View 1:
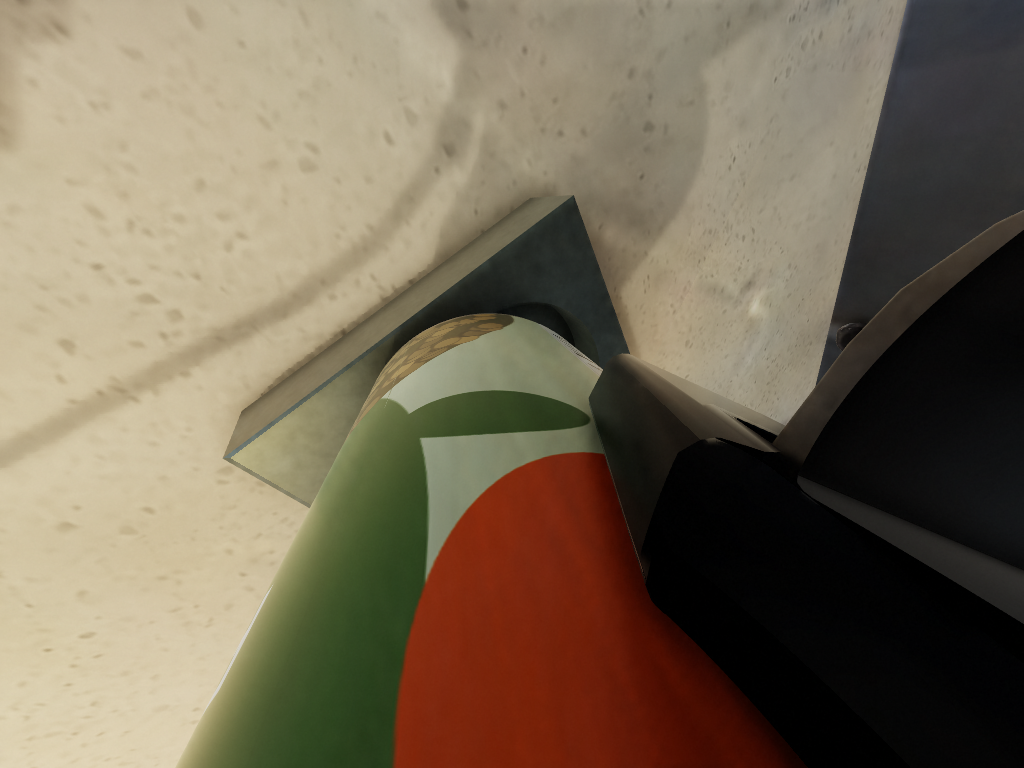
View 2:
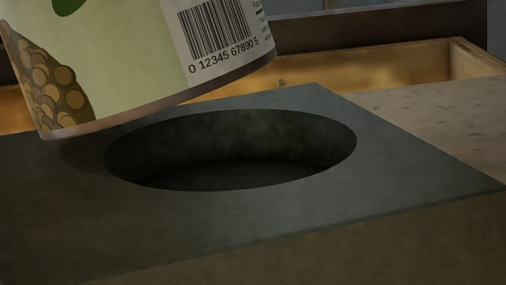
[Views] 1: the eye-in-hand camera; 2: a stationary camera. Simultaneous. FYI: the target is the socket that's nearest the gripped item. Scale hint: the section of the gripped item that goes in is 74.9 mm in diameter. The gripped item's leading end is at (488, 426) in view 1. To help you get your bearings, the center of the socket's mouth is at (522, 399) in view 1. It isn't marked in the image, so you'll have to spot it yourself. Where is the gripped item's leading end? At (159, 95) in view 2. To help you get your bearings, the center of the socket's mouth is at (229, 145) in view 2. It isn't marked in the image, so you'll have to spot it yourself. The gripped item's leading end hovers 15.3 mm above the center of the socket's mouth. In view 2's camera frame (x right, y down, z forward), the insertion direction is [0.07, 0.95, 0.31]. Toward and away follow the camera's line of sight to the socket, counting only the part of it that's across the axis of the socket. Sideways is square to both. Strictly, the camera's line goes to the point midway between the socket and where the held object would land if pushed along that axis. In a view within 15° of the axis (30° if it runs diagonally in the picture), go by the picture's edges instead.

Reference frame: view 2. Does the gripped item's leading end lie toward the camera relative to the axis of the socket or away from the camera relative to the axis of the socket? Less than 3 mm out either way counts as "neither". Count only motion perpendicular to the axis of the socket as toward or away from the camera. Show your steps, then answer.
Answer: View 2: leading end at (159, 95), socket at (229, 145)
View 1: leading end at (488, 426), socket at (522, 399)
Let g be the gap along the axis, d the offset away from view 2's camera, and s the offset to the right in view 2
s ≈ -19.4 mm
In view 2 it looks 16.6 mm out along the axis: 0.95 g + 0.31 d + 0.01 s = 16.6
In view 1 it looks -2.0 mm out along the axis: 0.64 g - 0.69 d + 0.34 s = -2.0
Solving: g = 15.2 mm, d = 7.5 mm
Final answer: away

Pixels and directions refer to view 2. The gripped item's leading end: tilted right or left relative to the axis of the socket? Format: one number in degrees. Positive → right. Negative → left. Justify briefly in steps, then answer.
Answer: Leading end at (159, 95)
20 mm back along its center line: (136, 31)
If it were straight, that would be at (153, 29)
The difference has a component of 17.1 px left
At about 3.41 px/mm, that's 17.1 / 3.41 = 5.0 mm
Its rear end leans asin(5.0 / 20) = 14° that way, so its leading end points right
Final answer: 14

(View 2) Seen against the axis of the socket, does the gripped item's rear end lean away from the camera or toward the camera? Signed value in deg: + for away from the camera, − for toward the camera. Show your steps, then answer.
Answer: If it were straight, the gripped item would be seen about 75° from end-on
It's seen about 84° from end-on
Its rear end leans 84 - 75 = 9° away from the camera, so its leading end points toward the camera
Final answer: 9
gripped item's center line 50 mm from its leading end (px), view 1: (516, 548)
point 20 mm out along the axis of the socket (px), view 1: (548, 424)
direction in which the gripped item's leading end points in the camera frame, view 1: [-0.17, -0.37, 0.91]
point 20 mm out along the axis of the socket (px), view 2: (224, 81)
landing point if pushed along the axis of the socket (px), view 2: (164, 144)
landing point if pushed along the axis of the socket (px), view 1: (472, 405)

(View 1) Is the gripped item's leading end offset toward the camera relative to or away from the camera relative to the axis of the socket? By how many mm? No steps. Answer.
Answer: toward, 13.9 mm

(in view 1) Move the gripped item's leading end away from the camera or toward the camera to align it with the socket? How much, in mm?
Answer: away, 13.9 mm
